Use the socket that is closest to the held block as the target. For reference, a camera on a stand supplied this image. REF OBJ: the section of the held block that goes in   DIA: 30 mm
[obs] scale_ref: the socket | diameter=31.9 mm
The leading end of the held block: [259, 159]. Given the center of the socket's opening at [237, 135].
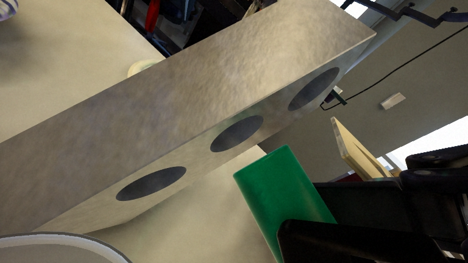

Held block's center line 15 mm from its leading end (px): [276, 188]
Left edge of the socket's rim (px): [212, 151]
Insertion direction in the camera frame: [-0.50, -0.79, 0.36]
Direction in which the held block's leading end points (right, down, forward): [-0.48, -0.85, 0.22]
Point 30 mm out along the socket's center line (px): [271, 188]
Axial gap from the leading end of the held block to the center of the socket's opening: 16.4 mm
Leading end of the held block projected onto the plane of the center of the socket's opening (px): [241, 131]
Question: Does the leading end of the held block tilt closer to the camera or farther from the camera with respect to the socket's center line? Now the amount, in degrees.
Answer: 8 degrees closer
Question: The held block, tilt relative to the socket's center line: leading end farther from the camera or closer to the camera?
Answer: Closer
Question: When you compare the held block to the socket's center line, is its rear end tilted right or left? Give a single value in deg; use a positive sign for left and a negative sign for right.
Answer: 3
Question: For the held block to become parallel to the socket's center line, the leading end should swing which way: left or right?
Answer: Left
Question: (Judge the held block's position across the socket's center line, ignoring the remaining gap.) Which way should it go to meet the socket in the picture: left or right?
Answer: Left
